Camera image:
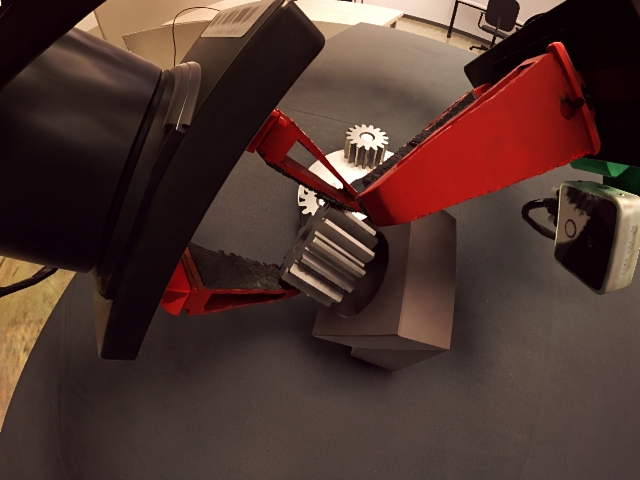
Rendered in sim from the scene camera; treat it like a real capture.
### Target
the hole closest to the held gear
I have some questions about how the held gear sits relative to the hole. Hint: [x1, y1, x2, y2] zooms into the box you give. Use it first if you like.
[240, 190, 420, 370]
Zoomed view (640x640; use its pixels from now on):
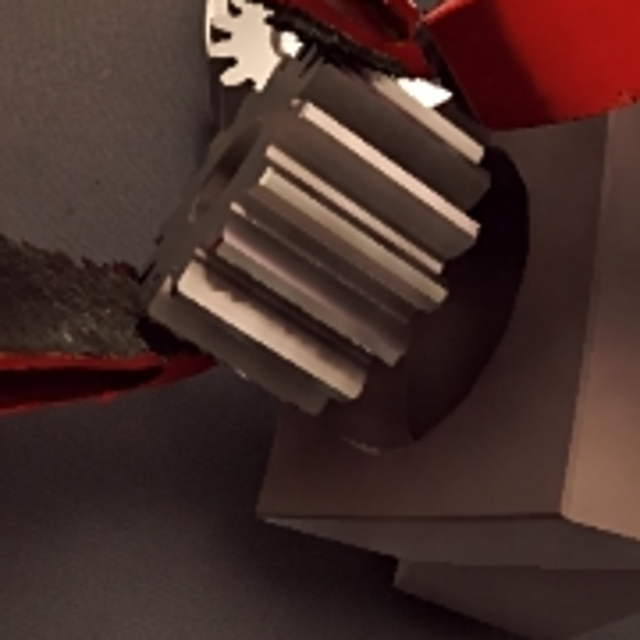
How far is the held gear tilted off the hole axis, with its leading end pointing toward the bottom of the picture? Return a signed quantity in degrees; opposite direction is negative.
10
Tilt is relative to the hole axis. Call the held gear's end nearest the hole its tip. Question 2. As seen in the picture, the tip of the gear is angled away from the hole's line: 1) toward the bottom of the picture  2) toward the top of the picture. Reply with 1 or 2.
1
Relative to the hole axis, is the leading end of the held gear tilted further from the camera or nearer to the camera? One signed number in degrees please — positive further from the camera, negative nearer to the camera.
-7
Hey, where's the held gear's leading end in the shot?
(382, 274)
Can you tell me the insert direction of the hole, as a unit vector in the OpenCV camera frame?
[0.85, 0.40, 0.35]
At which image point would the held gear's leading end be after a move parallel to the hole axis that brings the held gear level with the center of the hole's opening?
(418, 289)
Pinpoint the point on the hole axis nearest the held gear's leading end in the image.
(379, 276)
